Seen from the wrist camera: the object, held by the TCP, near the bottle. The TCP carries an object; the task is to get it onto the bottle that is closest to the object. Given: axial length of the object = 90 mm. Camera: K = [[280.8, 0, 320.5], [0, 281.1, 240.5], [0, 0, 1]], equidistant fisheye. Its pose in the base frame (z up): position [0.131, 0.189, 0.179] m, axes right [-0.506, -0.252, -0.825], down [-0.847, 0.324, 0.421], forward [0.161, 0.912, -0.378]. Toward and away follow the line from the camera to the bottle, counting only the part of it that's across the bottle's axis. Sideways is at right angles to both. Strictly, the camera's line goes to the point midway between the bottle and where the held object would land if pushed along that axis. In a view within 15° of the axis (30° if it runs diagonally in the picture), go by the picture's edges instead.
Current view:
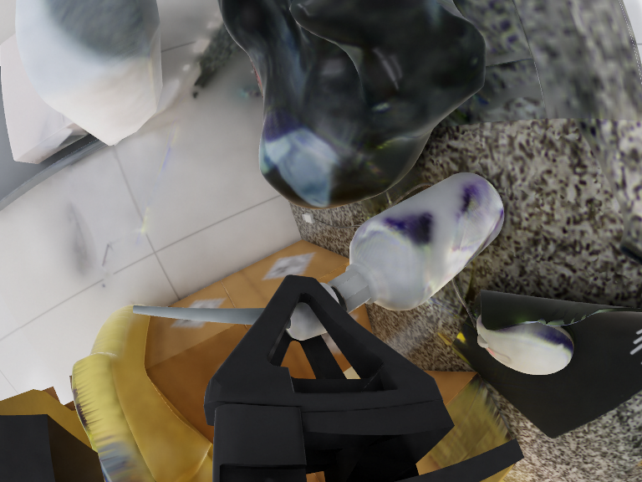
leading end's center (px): [325, 306]
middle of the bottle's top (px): [337, 299]
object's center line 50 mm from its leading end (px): [230, 331]
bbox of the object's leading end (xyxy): [311, 282, 341, 330]
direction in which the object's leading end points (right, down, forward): [0.82, -0.11, 0.57]
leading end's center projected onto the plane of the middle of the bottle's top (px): [337, 299]
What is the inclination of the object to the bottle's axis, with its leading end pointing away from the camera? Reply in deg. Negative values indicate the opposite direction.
+17
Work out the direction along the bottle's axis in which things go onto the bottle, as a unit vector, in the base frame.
[0.00, 0.00, -1.00]
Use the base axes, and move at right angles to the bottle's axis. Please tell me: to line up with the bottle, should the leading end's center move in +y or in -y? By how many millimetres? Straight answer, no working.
+y, 0.2 mm
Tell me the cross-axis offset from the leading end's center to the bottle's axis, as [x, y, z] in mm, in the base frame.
[0.2, 0.2, 0.0]
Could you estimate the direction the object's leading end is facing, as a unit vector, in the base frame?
[-0.23, 0.28, -0.93]
